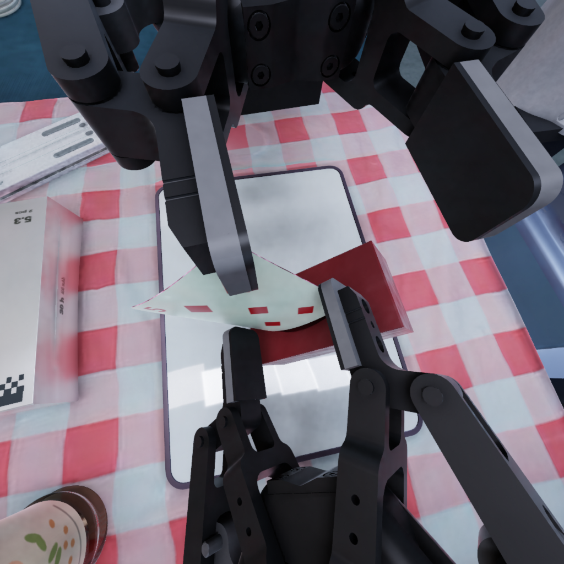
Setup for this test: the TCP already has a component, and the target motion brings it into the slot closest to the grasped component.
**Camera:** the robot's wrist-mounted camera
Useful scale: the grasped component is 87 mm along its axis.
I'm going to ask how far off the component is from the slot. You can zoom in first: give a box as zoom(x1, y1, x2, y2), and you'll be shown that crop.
zoom(110, 180, 410, 480)
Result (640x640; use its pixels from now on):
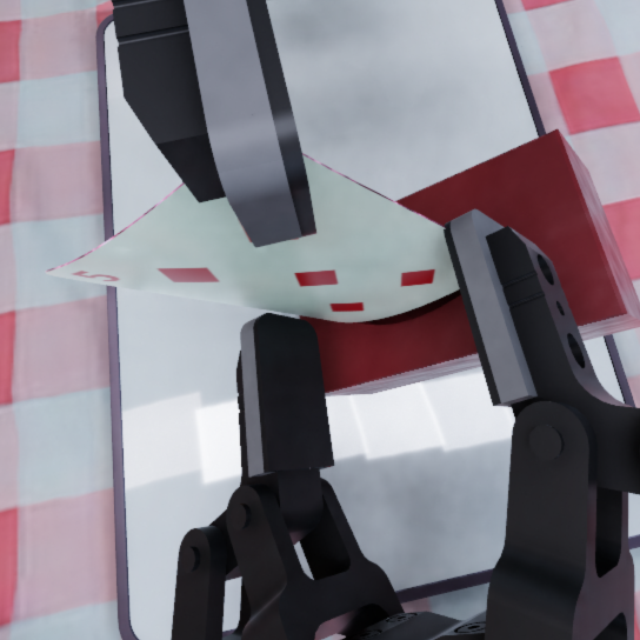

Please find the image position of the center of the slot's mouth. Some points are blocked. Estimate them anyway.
(422, 299)

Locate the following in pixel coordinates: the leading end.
(420, 300)

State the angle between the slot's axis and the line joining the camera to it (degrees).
28.7°

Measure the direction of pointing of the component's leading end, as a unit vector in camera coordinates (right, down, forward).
[0.59, 0.26, 0.76]

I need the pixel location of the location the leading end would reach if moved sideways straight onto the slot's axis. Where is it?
(411, 296)

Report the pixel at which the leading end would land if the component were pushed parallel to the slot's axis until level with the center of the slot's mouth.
(431, 303)

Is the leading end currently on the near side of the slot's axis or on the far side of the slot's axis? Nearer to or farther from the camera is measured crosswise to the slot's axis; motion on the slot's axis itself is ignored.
near side

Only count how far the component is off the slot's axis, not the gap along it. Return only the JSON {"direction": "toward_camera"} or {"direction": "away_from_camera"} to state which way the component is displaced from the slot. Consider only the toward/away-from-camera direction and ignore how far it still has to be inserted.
{"direction": "toward_camera"}

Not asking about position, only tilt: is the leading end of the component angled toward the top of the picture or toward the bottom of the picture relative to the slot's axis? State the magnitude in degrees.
down, 1.3°

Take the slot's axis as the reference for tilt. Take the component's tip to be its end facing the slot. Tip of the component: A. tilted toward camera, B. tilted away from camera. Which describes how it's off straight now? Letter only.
A

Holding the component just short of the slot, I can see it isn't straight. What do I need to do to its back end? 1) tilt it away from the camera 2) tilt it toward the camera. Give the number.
2
